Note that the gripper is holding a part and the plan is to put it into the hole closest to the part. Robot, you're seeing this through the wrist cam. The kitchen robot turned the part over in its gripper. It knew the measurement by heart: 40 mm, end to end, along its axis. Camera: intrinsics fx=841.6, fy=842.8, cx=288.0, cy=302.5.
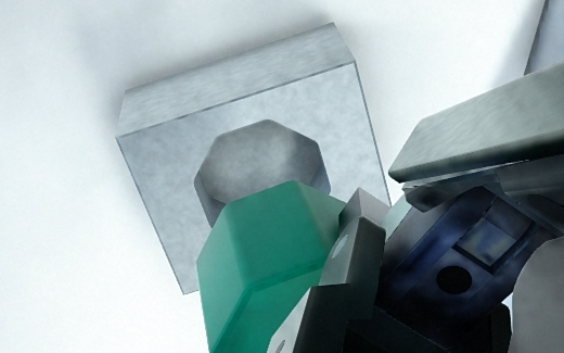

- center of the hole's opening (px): [263, 186]
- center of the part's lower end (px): [285, 263]
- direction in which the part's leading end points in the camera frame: [-0.17, -0.48, 0.86]
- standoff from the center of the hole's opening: 74 mm
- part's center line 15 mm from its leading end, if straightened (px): [291, 297]
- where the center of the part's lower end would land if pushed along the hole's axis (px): [262, 146]
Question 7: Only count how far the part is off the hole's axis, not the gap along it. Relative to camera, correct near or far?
Far
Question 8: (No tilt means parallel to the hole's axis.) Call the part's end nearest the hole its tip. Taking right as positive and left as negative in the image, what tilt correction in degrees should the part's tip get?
4°
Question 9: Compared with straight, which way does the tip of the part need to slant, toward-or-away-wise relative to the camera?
Toward the camera
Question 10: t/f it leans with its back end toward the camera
true
